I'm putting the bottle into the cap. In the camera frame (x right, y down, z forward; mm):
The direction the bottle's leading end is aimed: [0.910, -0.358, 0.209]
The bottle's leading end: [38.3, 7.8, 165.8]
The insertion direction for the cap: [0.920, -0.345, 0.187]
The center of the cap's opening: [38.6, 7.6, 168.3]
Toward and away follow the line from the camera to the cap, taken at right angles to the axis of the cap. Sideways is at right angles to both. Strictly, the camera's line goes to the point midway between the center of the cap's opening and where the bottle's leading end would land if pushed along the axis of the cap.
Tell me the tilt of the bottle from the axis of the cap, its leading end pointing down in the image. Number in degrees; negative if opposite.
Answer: -1

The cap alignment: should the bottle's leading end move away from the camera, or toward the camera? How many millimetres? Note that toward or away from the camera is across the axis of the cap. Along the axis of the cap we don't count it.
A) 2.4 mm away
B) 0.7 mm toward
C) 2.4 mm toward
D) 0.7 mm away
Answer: A

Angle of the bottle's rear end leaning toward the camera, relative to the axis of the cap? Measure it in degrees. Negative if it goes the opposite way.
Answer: 1
